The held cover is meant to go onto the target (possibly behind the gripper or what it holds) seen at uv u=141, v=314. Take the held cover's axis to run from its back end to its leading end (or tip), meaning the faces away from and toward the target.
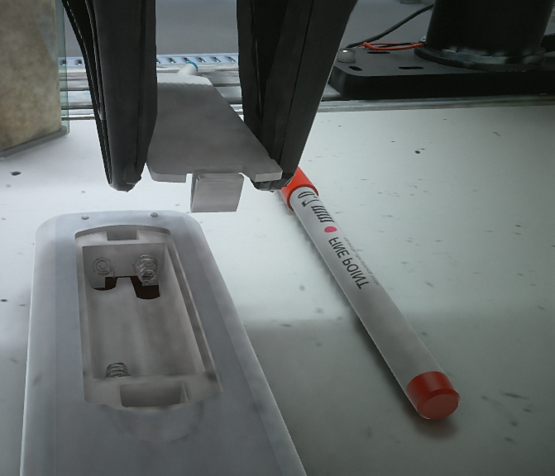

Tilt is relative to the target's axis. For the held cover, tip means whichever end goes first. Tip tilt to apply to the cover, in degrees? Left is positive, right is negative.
-3°

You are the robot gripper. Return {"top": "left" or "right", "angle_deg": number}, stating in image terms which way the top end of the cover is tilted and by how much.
{"top": "right", "angle_deg": 3}

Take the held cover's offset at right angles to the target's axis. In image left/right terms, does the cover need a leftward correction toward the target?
Yes

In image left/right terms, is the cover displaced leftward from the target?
No

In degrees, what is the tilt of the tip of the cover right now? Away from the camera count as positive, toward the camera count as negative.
+3°

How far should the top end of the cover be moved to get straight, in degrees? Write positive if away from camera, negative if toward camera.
+3°

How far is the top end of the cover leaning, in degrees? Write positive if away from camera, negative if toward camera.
-3°
